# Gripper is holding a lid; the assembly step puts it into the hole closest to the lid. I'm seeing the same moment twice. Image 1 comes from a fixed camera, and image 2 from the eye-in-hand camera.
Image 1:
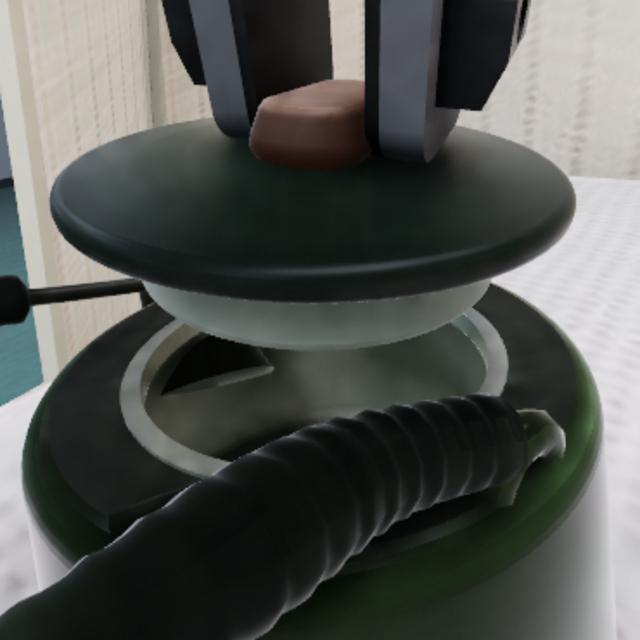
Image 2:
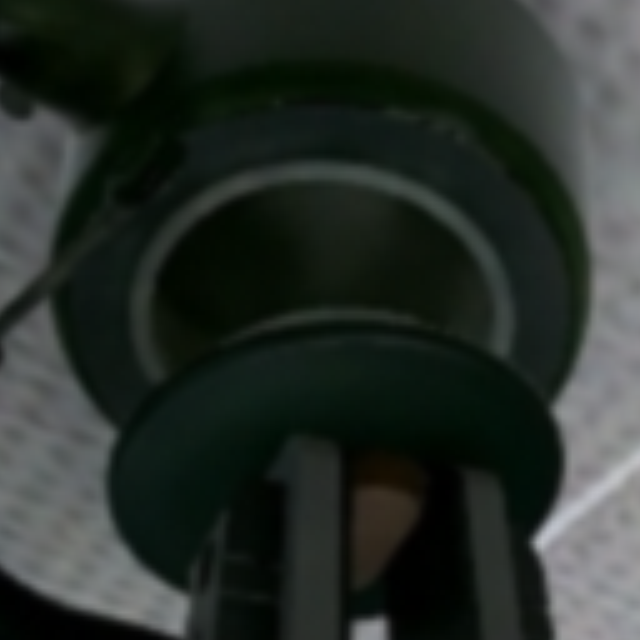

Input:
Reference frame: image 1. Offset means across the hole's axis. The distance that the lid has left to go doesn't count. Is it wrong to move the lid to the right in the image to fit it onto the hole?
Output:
Yes

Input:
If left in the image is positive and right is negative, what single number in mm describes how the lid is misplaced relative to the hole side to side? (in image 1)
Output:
-2 mm

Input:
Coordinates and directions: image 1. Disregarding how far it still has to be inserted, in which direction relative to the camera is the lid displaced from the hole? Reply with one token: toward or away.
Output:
toward

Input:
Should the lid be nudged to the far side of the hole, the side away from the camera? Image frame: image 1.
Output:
Yes

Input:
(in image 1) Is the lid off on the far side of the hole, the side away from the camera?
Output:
No

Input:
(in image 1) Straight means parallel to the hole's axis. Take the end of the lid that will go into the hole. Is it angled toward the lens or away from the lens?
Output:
Away from the lens

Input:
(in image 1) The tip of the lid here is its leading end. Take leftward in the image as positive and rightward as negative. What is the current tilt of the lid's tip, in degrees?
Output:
4°
